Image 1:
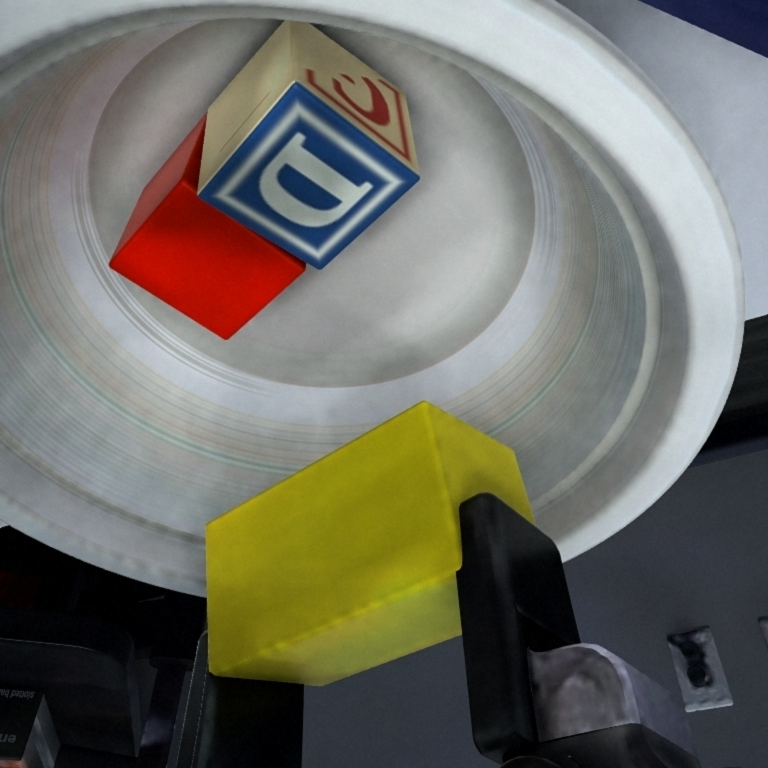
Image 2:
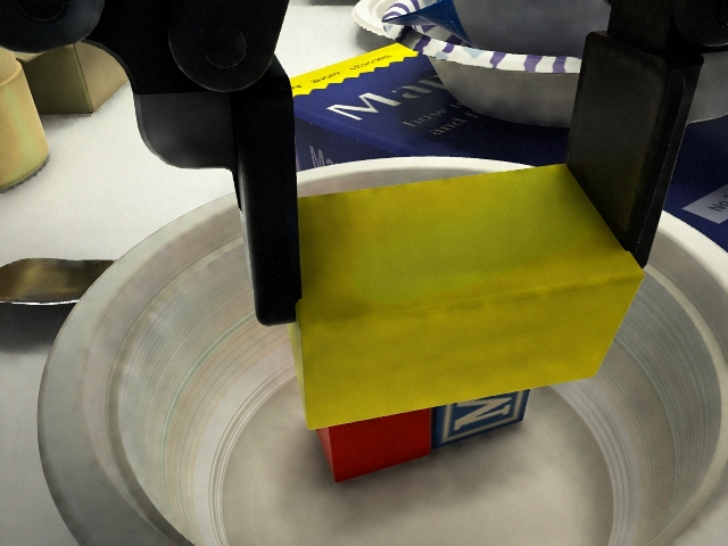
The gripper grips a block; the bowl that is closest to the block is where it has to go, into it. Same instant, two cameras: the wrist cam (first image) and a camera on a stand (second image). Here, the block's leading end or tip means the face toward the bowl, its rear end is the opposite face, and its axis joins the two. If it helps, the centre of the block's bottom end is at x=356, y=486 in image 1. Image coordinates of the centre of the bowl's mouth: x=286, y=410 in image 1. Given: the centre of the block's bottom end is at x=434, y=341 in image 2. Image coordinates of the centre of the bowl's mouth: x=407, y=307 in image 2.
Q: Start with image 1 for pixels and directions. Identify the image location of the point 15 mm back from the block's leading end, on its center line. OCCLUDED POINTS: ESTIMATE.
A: x=367, y=561
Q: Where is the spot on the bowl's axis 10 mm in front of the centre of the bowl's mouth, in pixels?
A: x=279, y=454
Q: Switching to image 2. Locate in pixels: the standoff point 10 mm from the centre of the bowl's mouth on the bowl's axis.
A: x=406, y=270
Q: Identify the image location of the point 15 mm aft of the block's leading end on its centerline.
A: x=443, y=291
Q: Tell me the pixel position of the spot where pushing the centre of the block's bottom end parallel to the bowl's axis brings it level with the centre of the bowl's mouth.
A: x=434, y=364
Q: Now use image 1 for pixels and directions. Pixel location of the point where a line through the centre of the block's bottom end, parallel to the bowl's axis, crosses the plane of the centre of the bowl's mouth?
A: x=357, y=461
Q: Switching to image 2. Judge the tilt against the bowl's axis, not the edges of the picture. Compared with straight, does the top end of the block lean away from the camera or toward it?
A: toward
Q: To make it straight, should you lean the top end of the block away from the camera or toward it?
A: away
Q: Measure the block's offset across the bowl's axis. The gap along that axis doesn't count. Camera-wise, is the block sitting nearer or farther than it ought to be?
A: nearer
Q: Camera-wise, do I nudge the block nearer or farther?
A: farther
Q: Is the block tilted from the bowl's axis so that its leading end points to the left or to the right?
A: Left
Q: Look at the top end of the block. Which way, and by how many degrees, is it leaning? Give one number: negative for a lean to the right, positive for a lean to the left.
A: -5°
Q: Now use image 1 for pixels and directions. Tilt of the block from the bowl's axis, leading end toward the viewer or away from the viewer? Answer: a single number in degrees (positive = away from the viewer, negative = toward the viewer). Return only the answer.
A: -8
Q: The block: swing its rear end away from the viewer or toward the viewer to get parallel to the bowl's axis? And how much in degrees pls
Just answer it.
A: Toward, 8 deg
